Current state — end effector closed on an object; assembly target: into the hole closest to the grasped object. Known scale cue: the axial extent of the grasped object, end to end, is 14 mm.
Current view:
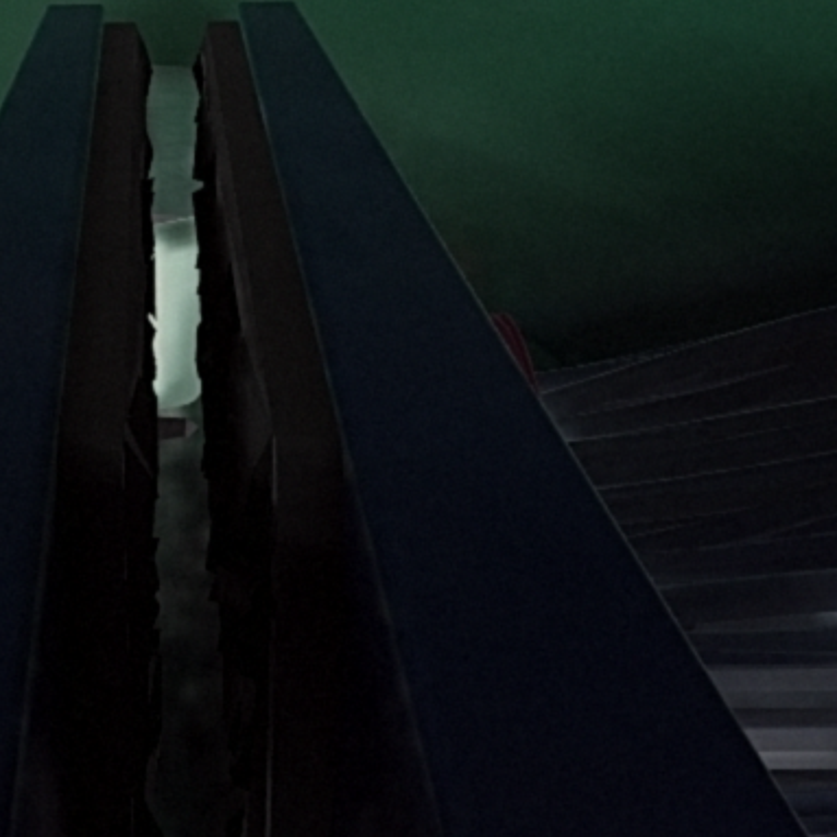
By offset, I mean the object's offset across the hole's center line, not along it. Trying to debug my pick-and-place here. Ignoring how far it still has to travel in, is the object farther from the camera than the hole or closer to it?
Farther

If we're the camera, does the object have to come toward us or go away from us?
toward us

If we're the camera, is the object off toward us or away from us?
away from us

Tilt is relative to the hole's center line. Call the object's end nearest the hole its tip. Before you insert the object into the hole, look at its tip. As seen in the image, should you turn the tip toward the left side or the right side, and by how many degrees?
The left side, 3 degrees

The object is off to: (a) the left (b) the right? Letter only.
b
